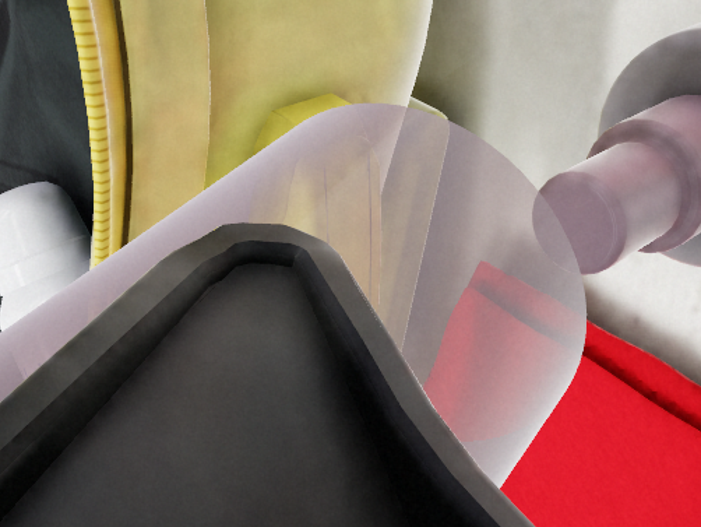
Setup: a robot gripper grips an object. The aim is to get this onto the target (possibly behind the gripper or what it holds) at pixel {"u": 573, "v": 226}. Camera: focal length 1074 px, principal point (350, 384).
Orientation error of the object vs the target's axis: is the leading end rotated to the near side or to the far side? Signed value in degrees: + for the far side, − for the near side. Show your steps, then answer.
Leading end at (405, 286)
10 mm back along its center line: (368, 323)
If it were straight, that would be at (355, 312)
The difference has a component of 4.5 px to the near side
At about 5.29 px/mm, that's 4.5 / 5.29 = 0.9 mm
Its back end leans asin(0.9 / 10) = 5° that way, so its leading end points to the far side
=> 5

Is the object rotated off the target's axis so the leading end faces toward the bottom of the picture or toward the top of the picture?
Up

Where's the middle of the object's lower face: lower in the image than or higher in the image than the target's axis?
Higher

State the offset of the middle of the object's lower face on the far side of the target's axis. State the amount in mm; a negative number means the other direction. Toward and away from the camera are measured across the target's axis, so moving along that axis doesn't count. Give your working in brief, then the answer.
Leading end at (405, 286), target at (573, 226)
Gap along the axis ≈ 31.6 mm
Pushed straight on, it lands at (537, 216)
Its miss has a component of 26.9 px to the far side
Scale that way ≈ 5.51 px/mm
Offset = 26.9 / 5.51 = 4.9 mm
=> 4.9

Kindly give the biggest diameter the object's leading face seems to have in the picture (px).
381

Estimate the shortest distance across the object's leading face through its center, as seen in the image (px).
287

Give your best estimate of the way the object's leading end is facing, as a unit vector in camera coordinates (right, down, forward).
[0.50, -0.54, 0.68]

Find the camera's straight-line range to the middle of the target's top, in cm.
16.3 cm

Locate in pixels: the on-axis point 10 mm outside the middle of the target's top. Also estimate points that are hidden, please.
(536, 247)
